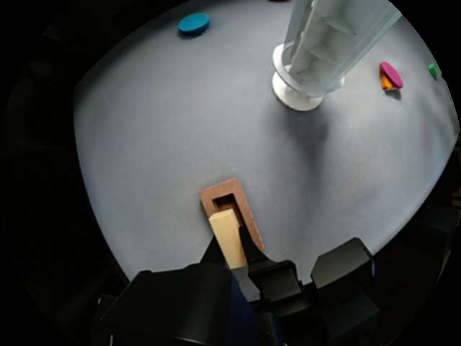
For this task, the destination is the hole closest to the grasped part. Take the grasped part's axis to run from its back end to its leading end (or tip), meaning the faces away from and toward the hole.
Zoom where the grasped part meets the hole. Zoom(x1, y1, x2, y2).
zoom(180, 160, 300, 280)
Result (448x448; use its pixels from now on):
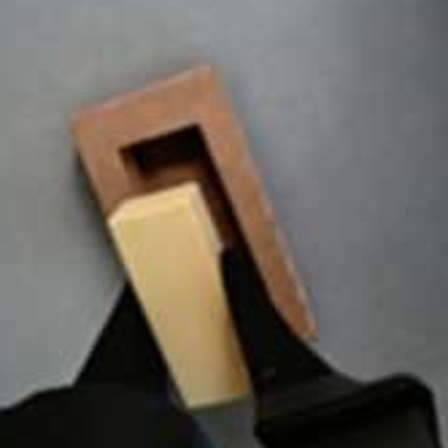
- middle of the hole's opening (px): x=197, y=231
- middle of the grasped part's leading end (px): x=197, y=283
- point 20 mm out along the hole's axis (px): x=190, y=254
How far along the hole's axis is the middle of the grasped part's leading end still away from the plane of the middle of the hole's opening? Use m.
Can't tell exactly at this size: probably 0.0010 to 0.0200 m. A closer look would settle it.
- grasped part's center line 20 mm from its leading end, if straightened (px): x=190, y=313
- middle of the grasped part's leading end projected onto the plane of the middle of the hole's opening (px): x=200, y=271
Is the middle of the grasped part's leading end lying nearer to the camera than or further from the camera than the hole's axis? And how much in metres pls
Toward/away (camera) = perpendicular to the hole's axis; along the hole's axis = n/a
further, 0.0123 m
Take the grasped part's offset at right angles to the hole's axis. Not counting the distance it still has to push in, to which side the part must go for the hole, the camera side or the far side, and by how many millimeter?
To the camera side, 12.3 mm.
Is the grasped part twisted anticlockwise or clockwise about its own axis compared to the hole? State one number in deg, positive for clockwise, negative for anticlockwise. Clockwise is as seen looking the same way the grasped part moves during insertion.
1
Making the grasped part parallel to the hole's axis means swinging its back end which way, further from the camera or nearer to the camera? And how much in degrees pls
further, 2°
